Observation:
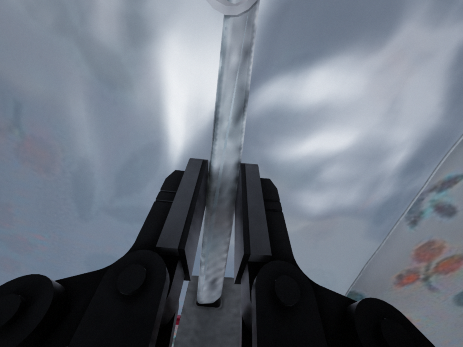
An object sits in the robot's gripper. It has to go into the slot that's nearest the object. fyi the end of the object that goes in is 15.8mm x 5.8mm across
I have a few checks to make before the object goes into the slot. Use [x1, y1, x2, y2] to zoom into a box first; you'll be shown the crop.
[160, 220, 260, 320]
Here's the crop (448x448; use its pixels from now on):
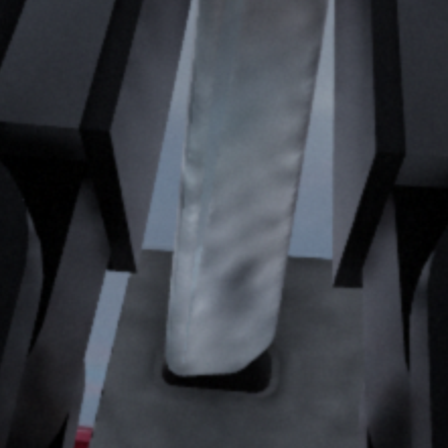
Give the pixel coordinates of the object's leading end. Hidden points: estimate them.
(220, 359)
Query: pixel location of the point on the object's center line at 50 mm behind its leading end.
(245, 137)
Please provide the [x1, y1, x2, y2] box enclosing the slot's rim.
[161, 339, 272, 392]
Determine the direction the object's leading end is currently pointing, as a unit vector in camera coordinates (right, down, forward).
[-0.12, 0.88, 0.47]
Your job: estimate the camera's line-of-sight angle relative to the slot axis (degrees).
29°
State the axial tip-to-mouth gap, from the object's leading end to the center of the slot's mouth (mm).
1.6 mm
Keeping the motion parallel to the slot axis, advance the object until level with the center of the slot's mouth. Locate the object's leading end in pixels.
(219, 365)
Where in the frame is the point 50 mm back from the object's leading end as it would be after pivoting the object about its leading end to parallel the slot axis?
(251, 113)
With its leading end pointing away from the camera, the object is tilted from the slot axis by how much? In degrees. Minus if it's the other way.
+4
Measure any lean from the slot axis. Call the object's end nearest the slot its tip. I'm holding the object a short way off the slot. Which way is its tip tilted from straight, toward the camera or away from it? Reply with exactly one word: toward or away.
away
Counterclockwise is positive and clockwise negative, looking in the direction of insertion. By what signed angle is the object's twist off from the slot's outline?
+15°
